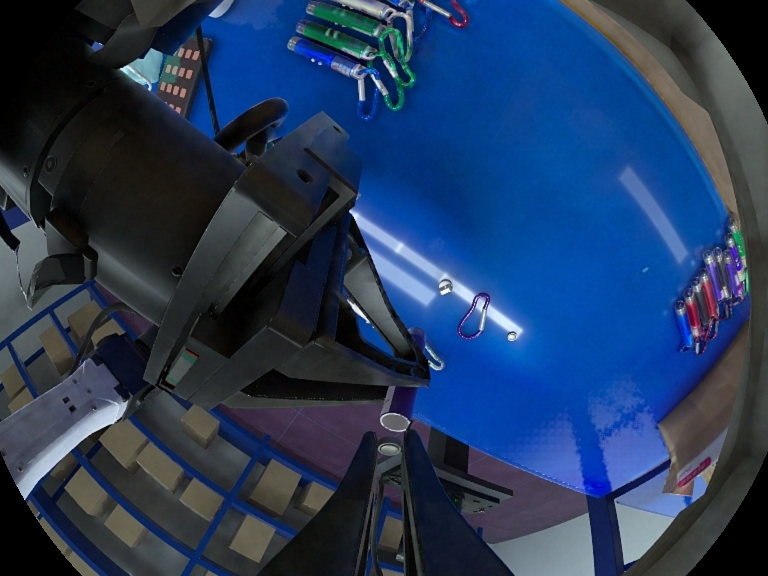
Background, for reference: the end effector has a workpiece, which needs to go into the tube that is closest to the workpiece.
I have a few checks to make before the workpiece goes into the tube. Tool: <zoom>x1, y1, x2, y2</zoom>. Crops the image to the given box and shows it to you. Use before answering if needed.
<zoom>360, 370, 460, 470</zoom>
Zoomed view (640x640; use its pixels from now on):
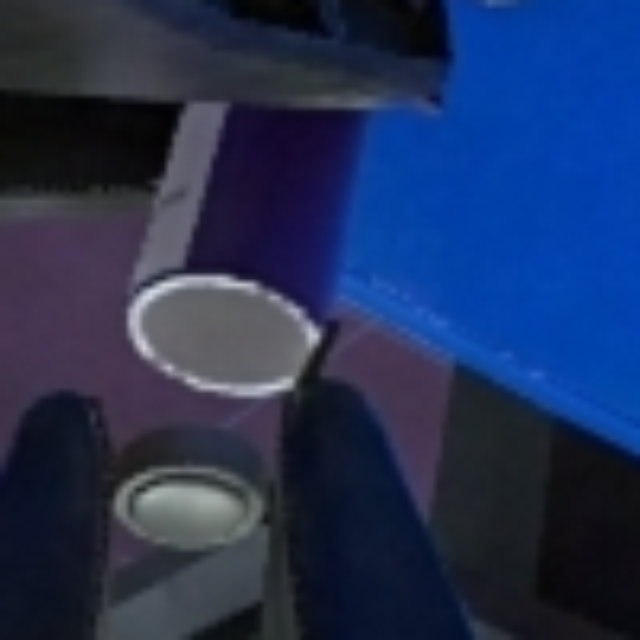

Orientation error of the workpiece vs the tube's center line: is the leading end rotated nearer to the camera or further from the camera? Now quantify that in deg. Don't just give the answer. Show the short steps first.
If it were straight, the workpiece would be seen about 59° from end-on
It's seen about 53° from end-on
Its back end leans 59 - 53 = 6° nearer to the camera, so its leading end points further from the camera
So: 6° further

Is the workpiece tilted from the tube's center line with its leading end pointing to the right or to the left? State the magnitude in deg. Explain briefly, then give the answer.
Leading end at [190, 467]
10 mm back along its center line: [184, 608]
If it were straight, that would be at [149, 611]
The difference has a component of 33.0 px to the right
At about 18.66 px/mm, that's 33.0 / 18.66 = 1.8 mm
Its back end leans asin(1.8 / 10) = 10° that way, so its leading end points to the left
So: 10° left

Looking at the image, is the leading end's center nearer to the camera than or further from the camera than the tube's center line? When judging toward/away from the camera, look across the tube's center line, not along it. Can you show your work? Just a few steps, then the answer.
Leading end at [190, 467], tube at [224, 336]
Gap along the axis ≈ 11.5 mm
Pushed straight in, it lands at [231, 316]
Its miss has a component of 21.2 px nearer to the camera
Scale that way ≈ 9.23 px/mm
Offset = 21.2 / 9.23 = 2.3 mm
So: Nearer

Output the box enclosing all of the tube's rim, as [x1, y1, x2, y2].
[141, 282, 309, 386]

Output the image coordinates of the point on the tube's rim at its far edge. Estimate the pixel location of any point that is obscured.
[212, 382]

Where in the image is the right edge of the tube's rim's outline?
[309, 356]

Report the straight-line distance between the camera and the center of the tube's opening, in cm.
11.8 cm

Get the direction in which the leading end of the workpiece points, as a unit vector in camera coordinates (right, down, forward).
[0.04, -0.38, 0.92]

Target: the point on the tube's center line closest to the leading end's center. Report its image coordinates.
[183, 485]
